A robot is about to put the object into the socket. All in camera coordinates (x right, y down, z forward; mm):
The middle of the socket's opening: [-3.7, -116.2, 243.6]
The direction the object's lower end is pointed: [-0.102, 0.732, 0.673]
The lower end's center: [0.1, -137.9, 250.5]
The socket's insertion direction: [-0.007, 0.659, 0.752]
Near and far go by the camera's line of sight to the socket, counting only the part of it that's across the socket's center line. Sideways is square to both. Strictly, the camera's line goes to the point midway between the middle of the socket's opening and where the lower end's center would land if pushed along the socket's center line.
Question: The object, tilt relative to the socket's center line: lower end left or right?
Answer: Left

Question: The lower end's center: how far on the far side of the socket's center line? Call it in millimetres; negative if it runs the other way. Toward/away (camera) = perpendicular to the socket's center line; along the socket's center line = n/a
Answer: 20.8

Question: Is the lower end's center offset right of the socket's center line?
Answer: Yes

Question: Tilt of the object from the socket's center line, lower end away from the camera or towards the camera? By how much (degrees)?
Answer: 6.1° towards
